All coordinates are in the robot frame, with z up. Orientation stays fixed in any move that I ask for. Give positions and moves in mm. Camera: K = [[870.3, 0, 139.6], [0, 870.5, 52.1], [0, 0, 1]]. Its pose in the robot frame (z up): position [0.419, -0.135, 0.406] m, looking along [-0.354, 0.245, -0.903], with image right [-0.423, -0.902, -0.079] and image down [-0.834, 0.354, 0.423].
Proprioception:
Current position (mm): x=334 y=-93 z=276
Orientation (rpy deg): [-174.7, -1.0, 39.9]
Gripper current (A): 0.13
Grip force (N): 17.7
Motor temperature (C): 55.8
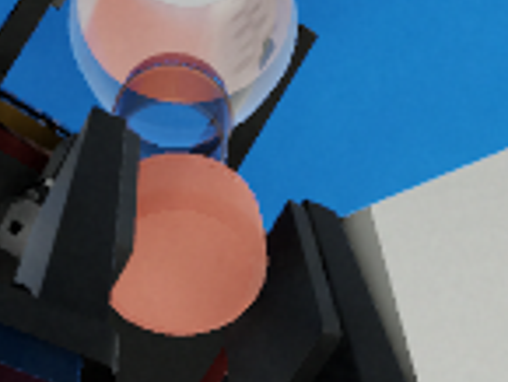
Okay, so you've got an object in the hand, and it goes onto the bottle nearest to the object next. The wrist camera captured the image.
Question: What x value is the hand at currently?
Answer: 334 mm
